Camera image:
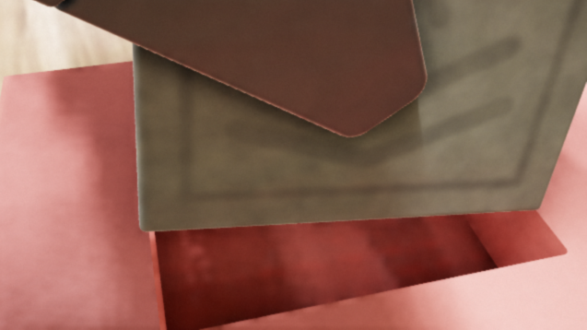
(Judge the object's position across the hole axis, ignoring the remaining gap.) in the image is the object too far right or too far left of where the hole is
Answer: too far left
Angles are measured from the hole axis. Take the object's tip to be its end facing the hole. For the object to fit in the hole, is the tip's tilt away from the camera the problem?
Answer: No
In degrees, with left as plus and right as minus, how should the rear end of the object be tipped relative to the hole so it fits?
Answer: +4°
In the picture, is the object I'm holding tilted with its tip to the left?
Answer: Yes
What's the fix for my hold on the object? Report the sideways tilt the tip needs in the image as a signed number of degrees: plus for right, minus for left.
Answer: 4°
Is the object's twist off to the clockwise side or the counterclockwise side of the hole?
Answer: clockwise
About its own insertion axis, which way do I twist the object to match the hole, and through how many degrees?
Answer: Counterclockwise, through 2 degrees.
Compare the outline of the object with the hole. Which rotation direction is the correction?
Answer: Counterclockwise
